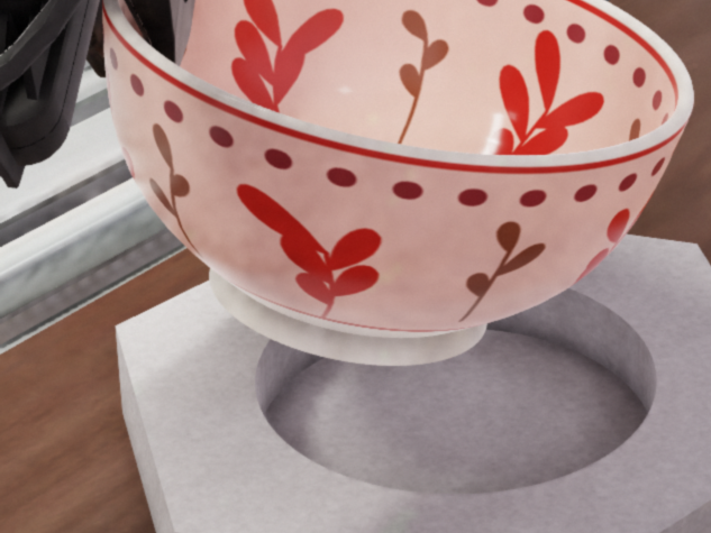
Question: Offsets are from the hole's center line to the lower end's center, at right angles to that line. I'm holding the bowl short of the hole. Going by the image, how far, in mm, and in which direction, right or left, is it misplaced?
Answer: 21 mm, left

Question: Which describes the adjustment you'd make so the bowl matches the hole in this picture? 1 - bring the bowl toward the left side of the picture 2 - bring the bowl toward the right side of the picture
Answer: 2

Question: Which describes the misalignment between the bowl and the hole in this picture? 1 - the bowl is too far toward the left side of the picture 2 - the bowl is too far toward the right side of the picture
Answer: 1

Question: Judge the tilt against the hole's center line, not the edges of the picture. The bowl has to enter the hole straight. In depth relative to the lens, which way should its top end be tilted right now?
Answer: Toward the lens

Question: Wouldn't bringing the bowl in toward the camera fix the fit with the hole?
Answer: Yes

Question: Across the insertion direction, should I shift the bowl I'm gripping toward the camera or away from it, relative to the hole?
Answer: I should shift it toward the camera.

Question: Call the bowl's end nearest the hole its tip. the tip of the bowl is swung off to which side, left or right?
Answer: left

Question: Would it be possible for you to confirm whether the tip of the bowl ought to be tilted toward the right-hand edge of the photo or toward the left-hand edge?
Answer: It ought to be tilted toward the right-hand edge.

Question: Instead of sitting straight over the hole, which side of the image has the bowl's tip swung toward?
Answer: Left
